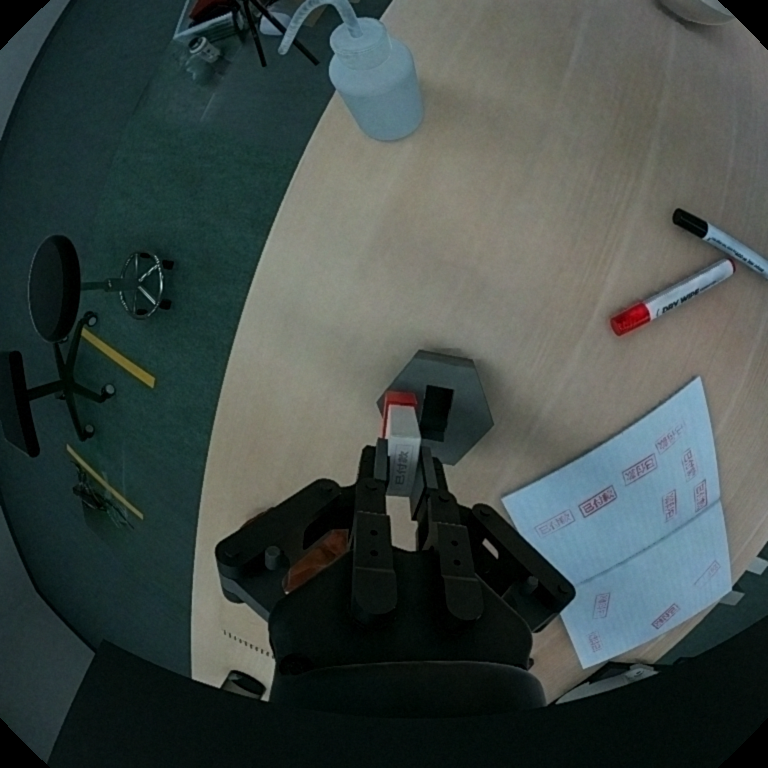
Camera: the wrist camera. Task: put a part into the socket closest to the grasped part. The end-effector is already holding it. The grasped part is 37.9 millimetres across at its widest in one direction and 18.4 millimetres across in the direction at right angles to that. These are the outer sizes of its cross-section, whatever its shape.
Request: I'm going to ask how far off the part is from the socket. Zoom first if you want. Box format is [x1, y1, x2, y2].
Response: [300, 320, 470, 490]
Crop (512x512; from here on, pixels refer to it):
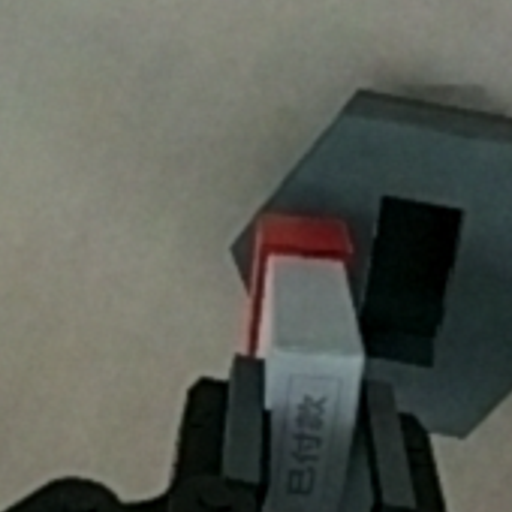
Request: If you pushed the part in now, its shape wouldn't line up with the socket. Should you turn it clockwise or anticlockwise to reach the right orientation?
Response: Turn it clockwise.
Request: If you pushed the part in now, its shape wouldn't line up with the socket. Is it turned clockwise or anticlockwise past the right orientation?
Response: It's turned anticlockwise past it.
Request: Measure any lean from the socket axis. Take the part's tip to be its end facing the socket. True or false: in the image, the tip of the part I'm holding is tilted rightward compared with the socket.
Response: False
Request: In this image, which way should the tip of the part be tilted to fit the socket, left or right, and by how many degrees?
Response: Right, 11 degrees
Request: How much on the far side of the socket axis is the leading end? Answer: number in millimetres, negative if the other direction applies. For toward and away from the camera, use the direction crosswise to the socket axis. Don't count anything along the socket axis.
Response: 6.8
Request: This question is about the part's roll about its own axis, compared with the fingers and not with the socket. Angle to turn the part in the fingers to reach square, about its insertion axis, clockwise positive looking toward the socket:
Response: +6°
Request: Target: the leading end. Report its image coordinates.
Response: x=292, y=299
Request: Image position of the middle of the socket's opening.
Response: x=407, y=283
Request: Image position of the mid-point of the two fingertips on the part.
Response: x=299, y=432
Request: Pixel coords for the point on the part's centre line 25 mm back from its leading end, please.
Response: x=296, y=344
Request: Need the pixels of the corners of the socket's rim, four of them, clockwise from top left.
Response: x=380, y=193, x=466, y=209, x=432, y=369, x=350, y=353
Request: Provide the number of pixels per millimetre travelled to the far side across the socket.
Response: 4.2
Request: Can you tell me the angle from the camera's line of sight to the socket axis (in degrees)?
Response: 18
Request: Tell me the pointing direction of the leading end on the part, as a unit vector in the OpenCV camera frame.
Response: [0.00, -0.27, 0.96]
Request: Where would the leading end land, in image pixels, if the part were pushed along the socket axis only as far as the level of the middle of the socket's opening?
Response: x=300, y=280
